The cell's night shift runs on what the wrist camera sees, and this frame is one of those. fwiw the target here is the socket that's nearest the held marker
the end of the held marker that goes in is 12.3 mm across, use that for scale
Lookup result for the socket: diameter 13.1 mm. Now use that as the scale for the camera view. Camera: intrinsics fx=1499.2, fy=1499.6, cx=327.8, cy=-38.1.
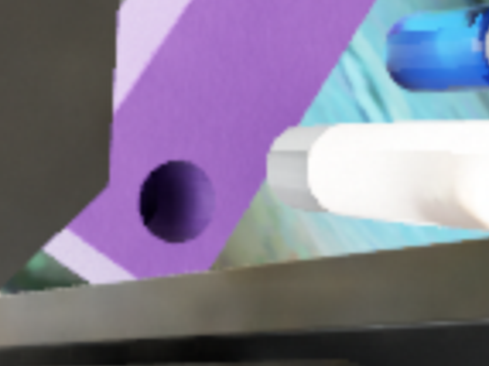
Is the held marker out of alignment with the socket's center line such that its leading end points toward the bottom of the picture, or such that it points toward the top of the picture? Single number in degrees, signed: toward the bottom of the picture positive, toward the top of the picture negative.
-1
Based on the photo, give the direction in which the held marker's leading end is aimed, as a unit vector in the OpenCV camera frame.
[-0.45, 0.10, 0.89]
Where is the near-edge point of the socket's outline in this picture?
(138, 200)
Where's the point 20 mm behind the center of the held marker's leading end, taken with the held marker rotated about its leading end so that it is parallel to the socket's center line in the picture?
(366, 167)
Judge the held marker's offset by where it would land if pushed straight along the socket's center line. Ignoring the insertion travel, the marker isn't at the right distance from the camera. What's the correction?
Bring it closer to the camera.
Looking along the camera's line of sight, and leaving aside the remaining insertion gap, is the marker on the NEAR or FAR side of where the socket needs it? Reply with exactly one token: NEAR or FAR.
FAR
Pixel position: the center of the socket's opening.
(177, 201)
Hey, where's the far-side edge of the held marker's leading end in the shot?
(335, 168)
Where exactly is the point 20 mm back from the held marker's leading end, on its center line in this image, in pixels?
(365, 170)
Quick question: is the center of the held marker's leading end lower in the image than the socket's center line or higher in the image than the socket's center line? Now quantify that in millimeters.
5.8 mm higher
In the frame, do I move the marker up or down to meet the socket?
down
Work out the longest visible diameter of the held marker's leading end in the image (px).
82
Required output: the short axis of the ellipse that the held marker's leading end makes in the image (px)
72
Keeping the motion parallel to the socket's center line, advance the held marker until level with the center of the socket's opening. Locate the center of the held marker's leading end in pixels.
(210, 166)
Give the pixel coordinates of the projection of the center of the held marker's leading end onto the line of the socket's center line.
(262, 207)
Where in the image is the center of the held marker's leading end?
(298, 167)
